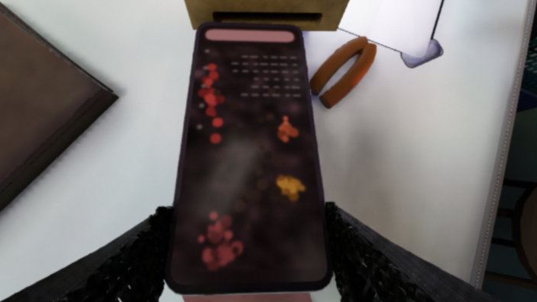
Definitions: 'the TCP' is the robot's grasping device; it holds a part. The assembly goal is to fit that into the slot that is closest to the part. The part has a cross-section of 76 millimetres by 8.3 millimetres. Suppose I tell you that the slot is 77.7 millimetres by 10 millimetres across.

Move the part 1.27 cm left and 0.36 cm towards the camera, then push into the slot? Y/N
No. That move goes the wrong way. Shift the part 1.27 cm right and 0.36 cm towards the camera. Then slide it straight in.
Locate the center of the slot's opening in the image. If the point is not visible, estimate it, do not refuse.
[267, 19]
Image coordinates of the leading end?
[250, 27]
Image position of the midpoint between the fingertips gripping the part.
[250, 214]
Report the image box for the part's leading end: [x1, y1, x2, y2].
[204, 21, 294, 33]
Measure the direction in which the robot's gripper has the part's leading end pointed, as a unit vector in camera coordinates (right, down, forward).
[-0.01, -0.94, 0.35]
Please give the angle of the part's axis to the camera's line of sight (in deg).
37
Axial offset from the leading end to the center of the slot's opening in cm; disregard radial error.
0.24 cm
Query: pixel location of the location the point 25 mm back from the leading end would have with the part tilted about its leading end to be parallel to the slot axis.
[250, 53]
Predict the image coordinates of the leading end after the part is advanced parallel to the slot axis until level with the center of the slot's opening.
[250, 25]
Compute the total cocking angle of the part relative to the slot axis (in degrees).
0
